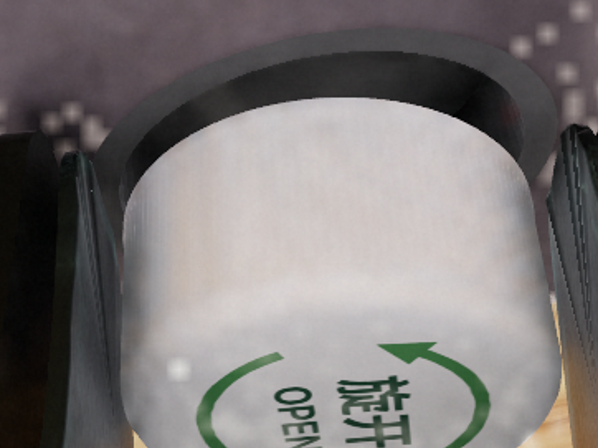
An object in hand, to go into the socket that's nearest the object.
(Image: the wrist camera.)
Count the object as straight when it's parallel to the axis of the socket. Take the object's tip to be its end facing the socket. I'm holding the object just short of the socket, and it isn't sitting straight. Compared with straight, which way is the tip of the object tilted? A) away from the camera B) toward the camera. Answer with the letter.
A
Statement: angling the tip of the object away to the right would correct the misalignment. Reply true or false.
false
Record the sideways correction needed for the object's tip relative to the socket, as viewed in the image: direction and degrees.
Left, 6°
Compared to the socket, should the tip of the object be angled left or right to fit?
Left.
